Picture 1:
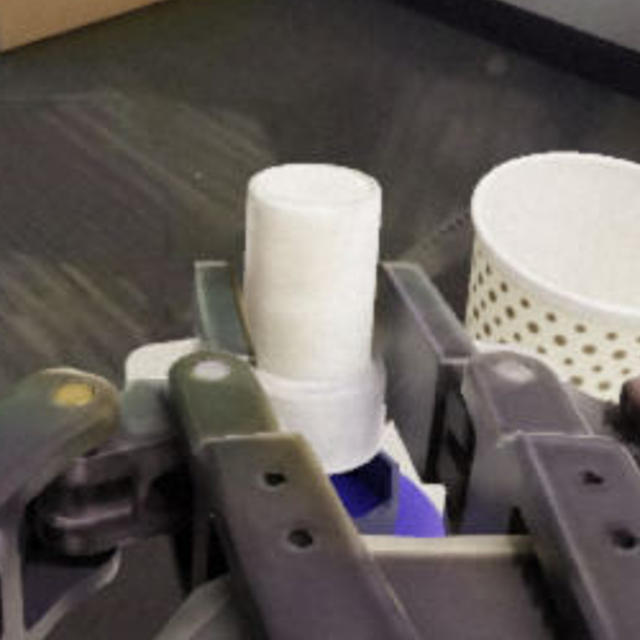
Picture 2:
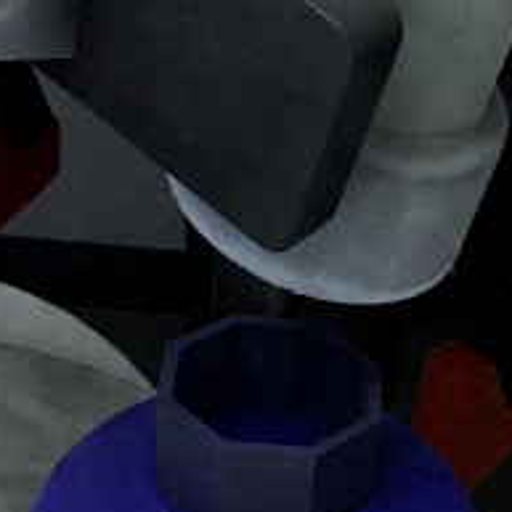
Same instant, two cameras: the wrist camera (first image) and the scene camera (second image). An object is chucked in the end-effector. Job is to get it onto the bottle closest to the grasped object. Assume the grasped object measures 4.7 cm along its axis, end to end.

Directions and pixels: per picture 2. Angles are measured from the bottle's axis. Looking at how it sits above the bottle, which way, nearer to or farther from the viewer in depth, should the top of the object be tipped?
Away from the viewer
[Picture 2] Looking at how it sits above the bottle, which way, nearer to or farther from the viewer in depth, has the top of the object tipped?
Toward the viewer
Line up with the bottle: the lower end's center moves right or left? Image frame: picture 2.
left
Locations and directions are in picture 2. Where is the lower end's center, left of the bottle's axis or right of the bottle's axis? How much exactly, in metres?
right, 0.0032 m
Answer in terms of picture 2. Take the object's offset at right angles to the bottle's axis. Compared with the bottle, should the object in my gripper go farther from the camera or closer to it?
It should go closer to the camera.
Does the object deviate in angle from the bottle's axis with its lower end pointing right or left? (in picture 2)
left
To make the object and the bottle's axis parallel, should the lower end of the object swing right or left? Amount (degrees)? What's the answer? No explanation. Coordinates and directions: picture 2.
right, 12°
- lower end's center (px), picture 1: (301, 427)
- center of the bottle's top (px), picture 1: (341, 474)
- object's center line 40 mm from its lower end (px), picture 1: (312, 223)
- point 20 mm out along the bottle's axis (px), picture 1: (353, 401)
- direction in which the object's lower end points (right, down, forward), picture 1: [0.02, 0.92, 0.38]
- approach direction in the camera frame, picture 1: [0.03, 0.80, 0.59]
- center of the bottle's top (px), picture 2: (273, 381)
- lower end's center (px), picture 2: (318, 198)
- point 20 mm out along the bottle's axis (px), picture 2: (283, 205)
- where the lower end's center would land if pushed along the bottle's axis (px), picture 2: (307, 330)
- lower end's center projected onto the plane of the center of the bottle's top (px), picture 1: (294, 484)
